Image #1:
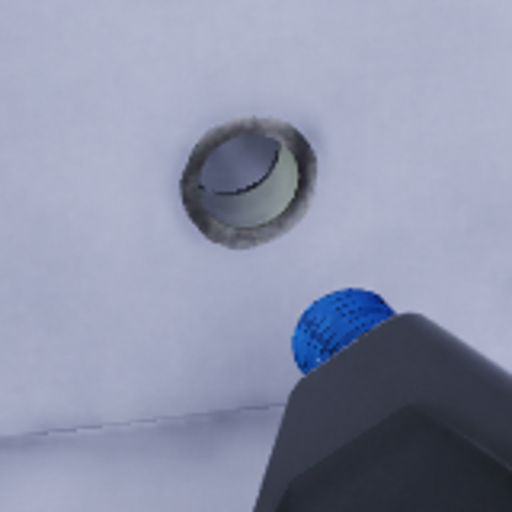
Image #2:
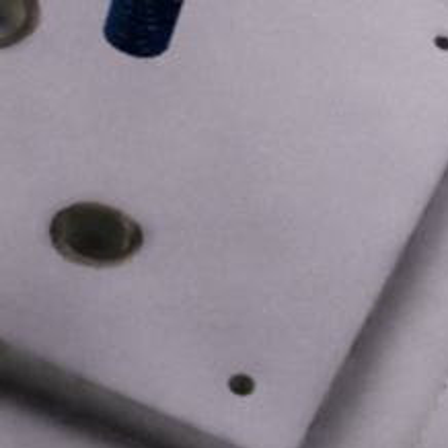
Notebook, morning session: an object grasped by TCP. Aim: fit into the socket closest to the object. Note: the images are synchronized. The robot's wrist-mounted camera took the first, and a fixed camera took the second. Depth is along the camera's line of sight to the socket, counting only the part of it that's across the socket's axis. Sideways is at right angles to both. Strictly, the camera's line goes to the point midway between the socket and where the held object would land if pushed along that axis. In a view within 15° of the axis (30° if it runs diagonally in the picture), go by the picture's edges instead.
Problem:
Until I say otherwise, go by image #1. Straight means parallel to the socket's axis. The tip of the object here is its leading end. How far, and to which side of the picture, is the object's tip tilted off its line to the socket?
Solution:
5° to the left
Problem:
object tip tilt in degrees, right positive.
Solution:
-5
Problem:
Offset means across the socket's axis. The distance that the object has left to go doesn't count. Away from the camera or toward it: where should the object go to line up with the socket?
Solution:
Away from it
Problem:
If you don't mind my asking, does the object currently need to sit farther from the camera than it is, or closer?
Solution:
farther
